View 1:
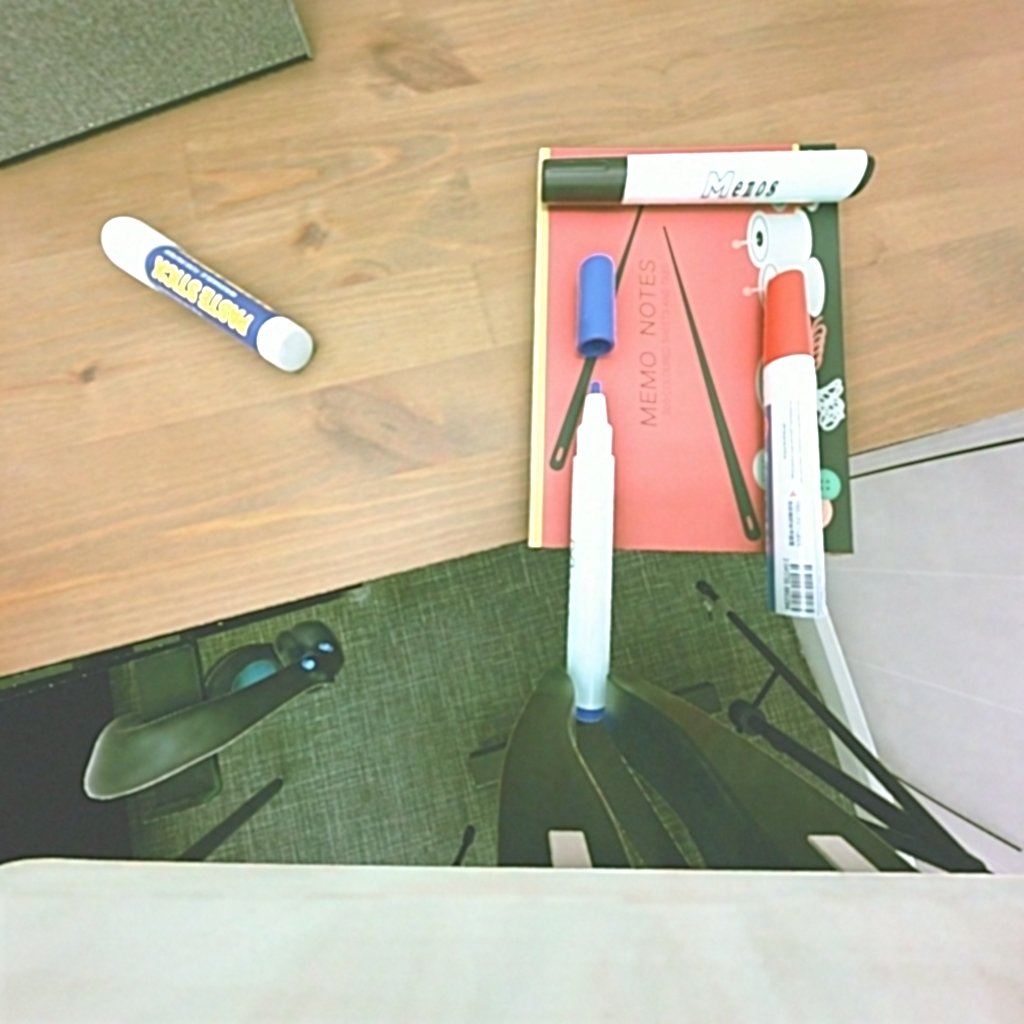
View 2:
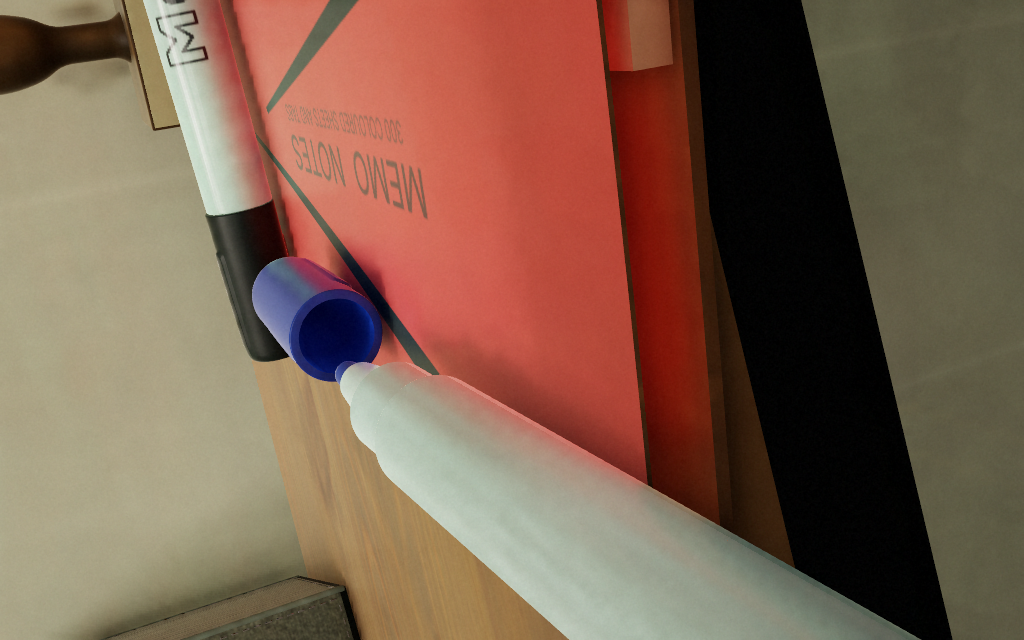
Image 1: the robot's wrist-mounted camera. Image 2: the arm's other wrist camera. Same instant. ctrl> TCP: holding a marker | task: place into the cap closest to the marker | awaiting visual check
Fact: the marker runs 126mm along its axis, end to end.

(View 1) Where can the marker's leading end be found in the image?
x=595, y=382
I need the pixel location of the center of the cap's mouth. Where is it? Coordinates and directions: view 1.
x=595, y=347
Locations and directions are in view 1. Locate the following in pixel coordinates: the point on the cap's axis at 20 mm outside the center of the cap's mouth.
x=595, y=396
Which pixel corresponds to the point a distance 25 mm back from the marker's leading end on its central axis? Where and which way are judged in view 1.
x=593, y=447
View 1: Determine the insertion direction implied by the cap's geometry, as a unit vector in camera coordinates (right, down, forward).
[0.03, -0.99, 0.10]
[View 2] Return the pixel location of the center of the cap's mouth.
x=337, y=336
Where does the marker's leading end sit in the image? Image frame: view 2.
x=345, y=372
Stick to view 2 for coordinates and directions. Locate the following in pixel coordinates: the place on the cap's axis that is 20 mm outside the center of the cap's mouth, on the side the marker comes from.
x=374, y=370
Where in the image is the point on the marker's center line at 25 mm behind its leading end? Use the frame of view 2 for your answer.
x=417, y=423
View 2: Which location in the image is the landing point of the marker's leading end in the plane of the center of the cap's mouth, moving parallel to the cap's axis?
x=318, y=345
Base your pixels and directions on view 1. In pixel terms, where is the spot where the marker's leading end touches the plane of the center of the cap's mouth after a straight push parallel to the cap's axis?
x=596, y=343
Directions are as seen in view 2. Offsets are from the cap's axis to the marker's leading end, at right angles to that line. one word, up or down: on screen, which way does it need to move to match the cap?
up
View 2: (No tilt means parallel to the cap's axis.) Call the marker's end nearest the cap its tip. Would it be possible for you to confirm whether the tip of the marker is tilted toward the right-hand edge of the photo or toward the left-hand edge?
It is tilted toward the left-hand edge.
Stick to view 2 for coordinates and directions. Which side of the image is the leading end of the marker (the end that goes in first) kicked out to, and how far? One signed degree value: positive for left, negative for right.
5°
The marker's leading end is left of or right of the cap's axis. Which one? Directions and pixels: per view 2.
Left
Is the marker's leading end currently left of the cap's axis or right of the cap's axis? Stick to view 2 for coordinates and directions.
Left
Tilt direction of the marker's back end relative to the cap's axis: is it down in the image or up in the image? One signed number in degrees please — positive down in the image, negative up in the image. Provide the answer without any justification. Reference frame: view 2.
-1
